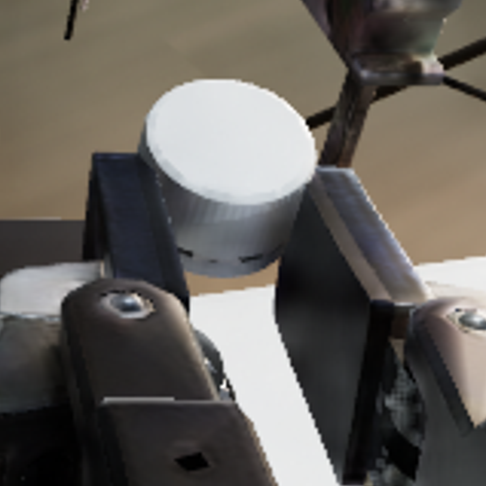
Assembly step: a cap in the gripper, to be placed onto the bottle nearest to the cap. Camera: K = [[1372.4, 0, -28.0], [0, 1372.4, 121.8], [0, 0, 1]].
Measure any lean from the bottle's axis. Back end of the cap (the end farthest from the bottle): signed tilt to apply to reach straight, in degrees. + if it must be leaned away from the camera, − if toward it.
4°
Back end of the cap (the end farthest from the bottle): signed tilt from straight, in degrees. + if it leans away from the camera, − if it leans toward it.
-4°
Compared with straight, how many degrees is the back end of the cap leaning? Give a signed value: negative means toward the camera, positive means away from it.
-4°
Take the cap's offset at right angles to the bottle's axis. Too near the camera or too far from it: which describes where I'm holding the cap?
Too far from it.
